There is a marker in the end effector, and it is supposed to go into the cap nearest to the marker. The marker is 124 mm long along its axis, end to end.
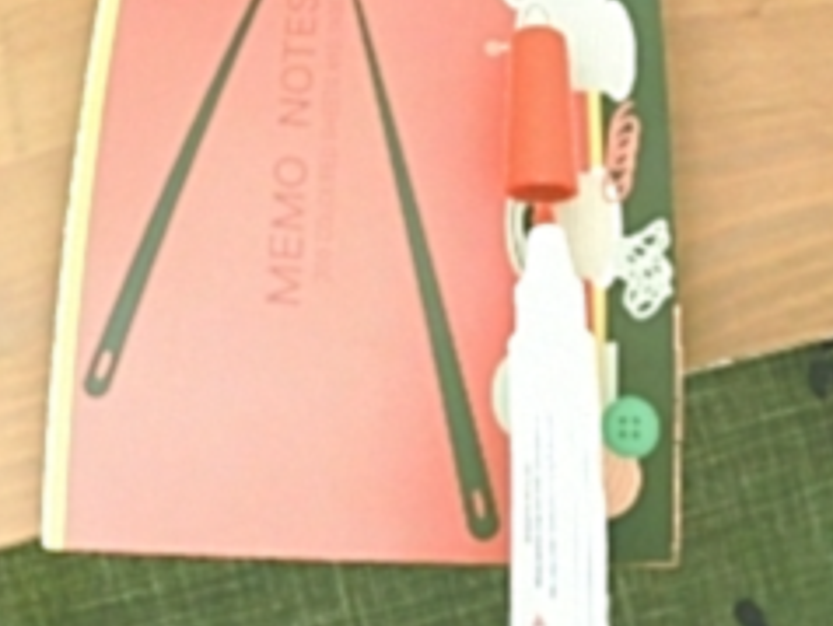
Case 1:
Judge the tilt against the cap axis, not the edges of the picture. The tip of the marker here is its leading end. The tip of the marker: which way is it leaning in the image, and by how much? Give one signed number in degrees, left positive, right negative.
3°

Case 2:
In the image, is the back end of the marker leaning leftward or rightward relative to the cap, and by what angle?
Rightward, 3°

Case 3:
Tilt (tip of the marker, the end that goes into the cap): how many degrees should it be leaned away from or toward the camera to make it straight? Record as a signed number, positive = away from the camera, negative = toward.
-15°

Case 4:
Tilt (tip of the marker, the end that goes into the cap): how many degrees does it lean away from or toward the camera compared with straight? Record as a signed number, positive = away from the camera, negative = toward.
15°

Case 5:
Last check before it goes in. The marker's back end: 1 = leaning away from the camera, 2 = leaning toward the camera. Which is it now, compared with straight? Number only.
2
